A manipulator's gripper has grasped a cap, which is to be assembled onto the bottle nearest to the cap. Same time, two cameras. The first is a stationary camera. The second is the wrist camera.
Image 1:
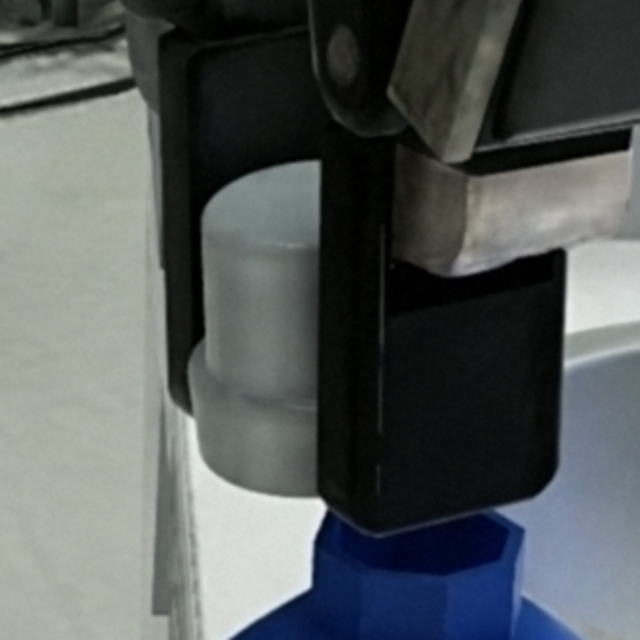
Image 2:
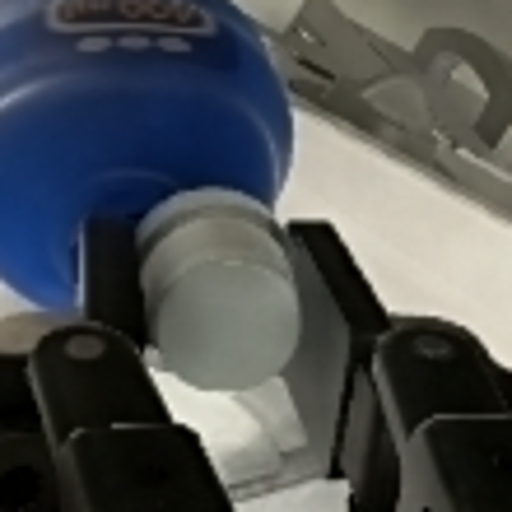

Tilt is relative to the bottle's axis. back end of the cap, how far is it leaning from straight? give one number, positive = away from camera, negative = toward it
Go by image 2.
-8°
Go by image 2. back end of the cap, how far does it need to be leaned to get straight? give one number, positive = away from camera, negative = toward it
+8°
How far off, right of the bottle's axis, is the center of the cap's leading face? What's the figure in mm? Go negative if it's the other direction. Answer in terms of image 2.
+10.7
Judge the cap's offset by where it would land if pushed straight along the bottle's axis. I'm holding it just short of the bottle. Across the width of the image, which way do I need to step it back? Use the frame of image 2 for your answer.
To the left.
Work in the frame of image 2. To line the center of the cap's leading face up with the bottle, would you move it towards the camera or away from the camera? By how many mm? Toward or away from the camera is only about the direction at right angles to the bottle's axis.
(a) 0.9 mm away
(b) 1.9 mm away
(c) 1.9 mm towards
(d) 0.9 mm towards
a
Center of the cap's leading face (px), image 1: [334, 436]
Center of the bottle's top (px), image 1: [419, 534]
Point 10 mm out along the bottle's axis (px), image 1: [424, 433]
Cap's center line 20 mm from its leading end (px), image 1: [313, 238]
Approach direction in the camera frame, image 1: [-0.06, 0.90, 0.42]
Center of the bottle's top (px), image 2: [134, 268]
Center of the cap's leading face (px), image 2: [207, 270]
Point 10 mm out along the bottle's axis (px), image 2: [137, 299]
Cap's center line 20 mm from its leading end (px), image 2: [224, 317]
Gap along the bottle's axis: 6.3 mm
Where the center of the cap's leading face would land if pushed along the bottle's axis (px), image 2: [203, 251]
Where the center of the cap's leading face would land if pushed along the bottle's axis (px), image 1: [332, 499]
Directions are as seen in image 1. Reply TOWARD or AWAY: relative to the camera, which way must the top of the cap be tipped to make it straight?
AWAY
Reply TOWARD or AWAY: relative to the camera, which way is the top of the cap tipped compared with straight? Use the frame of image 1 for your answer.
TOWARD
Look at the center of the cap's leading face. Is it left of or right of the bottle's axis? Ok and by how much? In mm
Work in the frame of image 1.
Left, 8.1 mm
